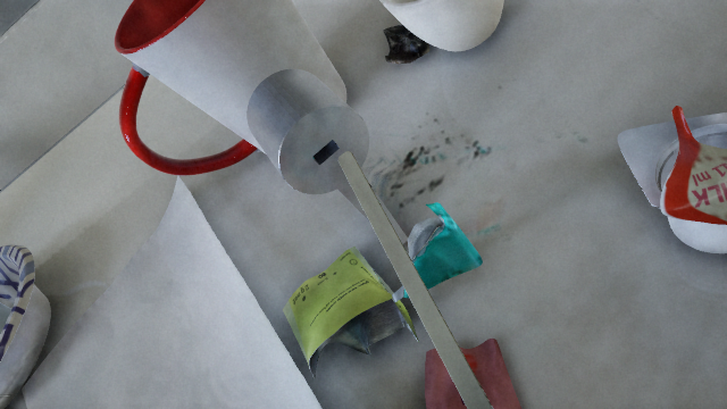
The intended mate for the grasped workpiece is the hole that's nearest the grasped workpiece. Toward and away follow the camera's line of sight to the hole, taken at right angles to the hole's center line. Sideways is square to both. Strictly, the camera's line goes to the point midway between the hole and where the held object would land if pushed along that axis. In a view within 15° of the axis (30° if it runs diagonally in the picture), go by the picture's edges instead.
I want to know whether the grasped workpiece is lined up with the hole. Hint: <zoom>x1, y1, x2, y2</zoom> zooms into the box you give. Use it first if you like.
<zoom>280, 90, 400, 210</zoom>
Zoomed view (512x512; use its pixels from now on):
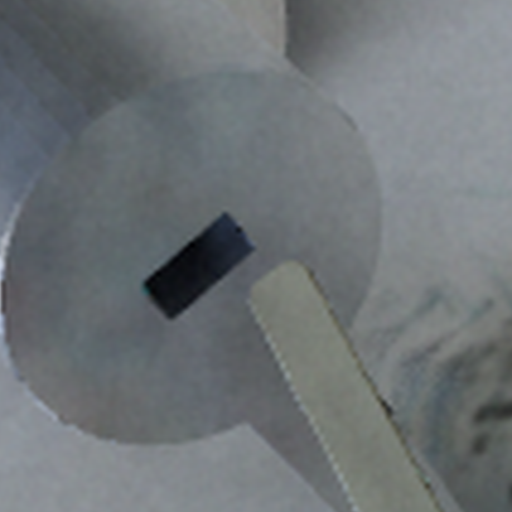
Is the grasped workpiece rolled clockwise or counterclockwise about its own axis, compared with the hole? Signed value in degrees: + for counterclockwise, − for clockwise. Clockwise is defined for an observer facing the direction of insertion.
+3
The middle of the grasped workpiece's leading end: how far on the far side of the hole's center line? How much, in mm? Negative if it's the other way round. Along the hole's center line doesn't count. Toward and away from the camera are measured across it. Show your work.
Leading end at (272, 273), hole at (198, 267)
Gap along the axis ≈ 2.7 mm
Pushed straight in, it lands at (259, 259)
Its miss has a component of 35.9 px farther from the camera
Scale that way ≈ 9.2 px/mm
Offset = 35.9 / 9.2 = 3.9 mm
So: +3.9
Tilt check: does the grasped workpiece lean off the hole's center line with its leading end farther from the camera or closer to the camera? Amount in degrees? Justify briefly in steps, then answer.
Leading end at (272, 273)
20 mm back along its center line: (363, 442)
If it were straight, that would be at (379, 388)
The difference has a component of 35.6 px farther from the camera
At about 9.07 px/mm, that's 35.6 / 9.07 = 3.9 mm
Its tail end leans asin(3.9 / 20) = 11° that way, so its leading end points closer to the camera
So: 11° closer
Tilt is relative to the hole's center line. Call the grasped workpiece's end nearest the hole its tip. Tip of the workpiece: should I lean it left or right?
Left.
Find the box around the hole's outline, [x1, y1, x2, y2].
[138, 210, 257, 322]
